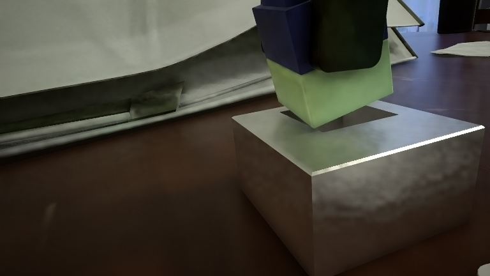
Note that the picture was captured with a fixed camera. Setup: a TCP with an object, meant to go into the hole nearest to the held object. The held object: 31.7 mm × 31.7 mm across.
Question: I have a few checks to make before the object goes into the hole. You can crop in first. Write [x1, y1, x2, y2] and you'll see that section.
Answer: [210, 10, 470, 270]
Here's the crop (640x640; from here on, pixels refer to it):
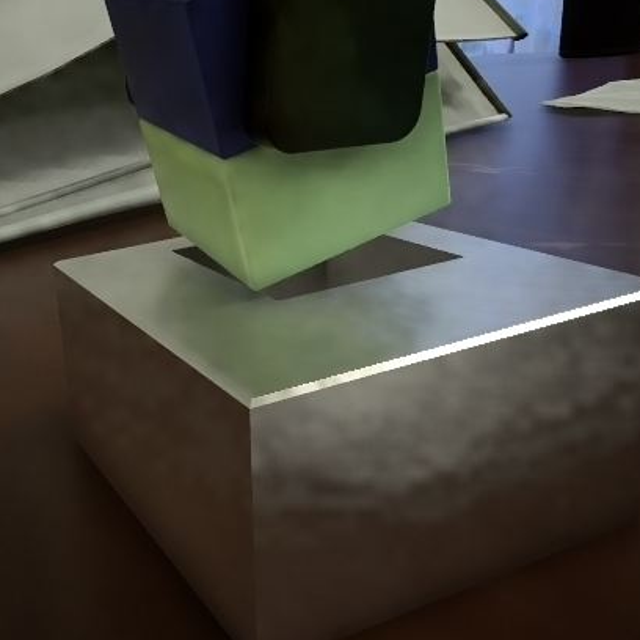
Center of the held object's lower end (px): (296, 216)
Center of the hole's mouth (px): (306, 253)
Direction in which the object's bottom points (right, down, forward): [0.31, 0.83, 0.47]
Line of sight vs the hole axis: 73.8°
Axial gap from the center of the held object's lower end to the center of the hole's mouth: 6.4 mm
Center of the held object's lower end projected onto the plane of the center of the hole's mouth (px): (296, 255)

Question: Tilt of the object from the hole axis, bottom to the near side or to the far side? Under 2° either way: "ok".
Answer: Far side

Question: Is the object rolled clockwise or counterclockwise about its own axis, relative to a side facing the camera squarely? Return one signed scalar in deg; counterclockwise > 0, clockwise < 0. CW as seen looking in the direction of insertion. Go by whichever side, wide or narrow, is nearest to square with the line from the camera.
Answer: 26.1

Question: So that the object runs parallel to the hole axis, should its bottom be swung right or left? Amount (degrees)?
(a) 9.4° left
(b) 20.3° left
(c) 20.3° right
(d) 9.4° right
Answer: a

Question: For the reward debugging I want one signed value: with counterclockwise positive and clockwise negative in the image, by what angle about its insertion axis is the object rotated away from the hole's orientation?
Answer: -5.2°
